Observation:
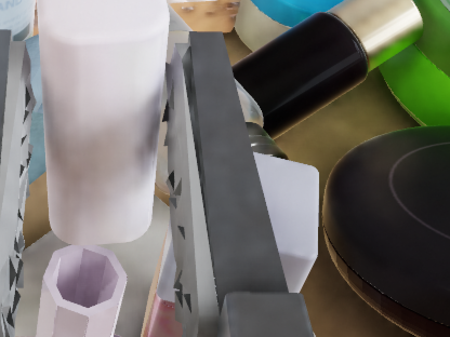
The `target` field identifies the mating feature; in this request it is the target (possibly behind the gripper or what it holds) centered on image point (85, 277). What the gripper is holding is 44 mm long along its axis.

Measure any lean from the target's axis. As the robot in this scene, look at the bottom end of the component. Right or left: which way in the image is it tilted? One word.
right

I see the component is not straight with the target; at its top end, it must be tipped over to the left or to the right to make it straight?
It must be tipped to the right.

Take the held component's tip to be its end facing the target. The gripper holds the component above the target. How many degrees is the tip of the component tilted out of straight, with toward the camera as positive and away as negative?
-2°

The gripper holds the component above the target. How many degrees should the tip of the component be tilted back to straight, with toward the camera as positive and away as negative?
+2°

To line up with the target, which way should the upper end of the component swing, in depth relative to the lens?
Away from the lens

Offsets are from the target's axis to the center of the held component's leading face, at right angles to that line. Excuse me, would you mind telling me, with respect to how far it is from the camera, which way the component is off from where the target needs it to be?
Too far from the camera
